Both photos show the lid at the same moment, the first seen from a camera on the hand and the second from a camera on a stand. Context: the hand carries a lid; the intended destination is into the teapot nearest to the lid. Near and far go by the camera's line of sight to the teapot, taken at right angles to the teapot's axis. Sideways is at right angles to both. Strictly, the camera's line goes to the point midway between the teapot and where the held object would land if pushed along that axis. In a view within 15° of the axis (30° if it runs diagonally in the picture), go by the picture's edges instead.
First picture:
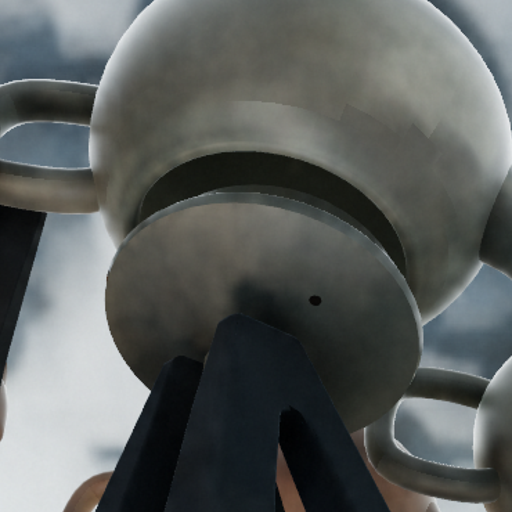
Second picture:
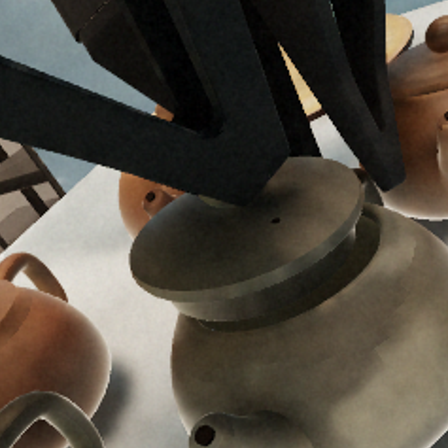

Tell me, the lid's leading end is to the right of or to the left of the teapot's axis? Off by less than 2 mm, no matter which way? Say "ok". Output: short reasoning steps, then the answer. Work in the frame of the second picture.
Leading end at [261, 258], teapot at [284, 262]
Gap along the axis ≈ 2.9 mm
Pushed straight in, it lands at [267, 269]
Its miss has a component of 18.6 px to the left
Scale that way ≈ 4.48 px/mm
Offset = 18.6 / 4.48 = 4.2 mm
Answer: Left

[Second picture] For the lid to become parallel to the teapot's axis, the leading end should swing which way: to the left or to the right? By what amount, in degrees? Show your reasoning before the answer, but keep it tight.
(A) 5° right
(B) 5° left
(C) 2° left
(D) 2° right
Leading end at [261, 258]
10 mm back along its center line: [244, 219]
If it were straight, that would be at [240, 220]
The difference has a component of 4.2 px to the right
At about 4.75 px/mm, that's 4.2 / 4.75 = 0.9 mm
Its back end leans asin(0.9 / 10) = 5° that way, so its leading end points to the left
Answer: A
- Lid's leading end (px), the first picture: [273, 291]
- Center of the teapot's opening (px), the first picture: [269, 260]
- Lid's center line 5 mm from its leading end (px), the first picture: [267, 310]
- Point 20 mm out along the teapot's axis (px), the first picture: [240, 351]
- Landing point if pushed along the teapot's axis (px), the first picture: [277, 278]

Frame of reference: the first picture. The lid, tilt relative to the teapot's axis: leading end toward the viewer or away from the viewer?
Away

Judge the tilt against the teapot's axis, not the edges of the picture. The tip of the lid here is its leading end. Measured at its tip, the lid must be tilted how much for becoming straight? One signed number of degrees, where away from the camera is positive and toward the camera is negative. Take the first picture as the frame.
-6°
